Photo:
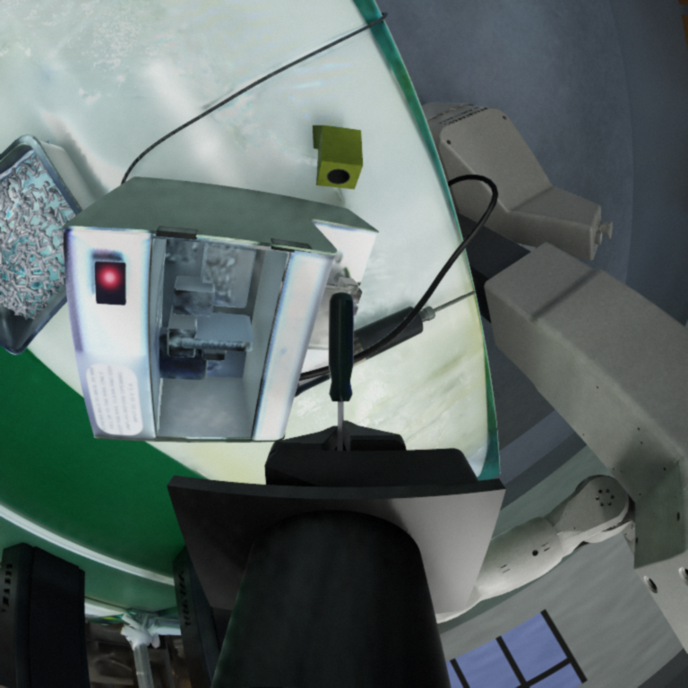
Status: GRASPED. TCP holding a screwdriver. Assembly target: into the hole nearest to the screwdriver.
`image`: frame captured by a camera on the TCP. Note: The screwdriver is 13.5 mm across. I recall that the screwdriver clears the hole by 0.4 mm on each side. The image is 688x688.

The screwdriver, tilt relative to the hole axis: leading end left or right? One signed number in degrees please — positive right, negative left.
0.4
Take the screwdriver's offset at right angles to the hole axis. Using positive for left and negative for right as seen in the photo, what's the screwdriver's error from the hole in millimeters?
-1.7 mm
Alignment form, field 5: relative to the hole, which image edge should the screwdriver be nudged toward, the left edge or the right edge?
Left edge
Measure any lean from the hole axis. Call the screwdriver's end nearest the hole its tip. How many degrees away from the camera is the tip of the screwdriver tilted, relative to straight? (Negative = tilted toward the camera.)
-10.3°
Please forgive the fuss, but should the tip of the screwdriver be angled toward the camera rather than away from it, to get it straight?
No
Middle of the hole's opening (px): [338, 176]
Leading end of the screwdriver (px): [341, 293]
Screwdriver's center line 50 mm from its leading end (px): [340, 383]
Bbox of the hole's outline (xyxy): [327, 169, 349, 183]
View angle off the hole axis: 47.6 degrees
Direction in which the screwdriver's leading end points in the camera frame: [0.00, -1.00, 0.08]
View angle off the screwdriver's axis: 77.1 degrees
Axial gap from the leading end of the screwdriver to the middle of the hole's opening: 87.0 mm
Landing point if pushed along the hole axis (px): [340, 176]
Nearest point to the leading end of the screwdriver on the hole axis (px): [338, 293]
